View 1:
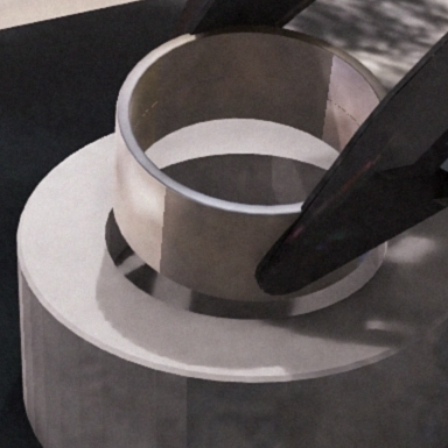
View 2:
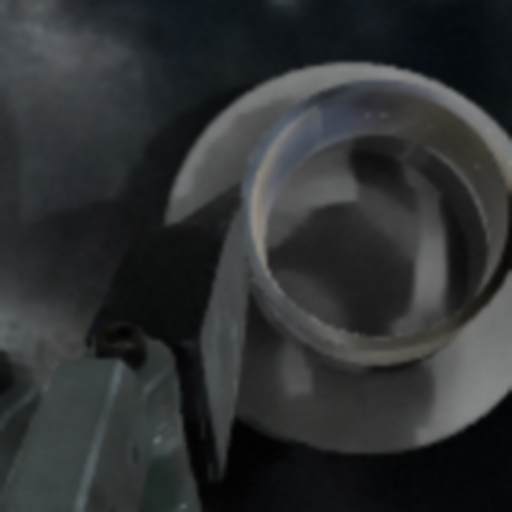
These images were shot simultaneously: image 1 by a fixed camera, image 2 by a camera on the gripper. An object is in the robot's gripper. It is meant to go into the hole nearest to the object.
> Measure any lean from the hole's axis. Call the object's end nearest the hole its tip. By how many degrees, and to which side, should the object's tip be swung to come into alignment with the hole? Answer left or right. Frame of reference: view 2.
10 degrees, left
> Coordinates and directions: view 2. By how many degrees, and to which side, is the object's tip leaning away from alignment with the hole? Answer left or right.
10 degrees, right
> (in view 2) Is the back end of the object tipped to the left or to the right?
left
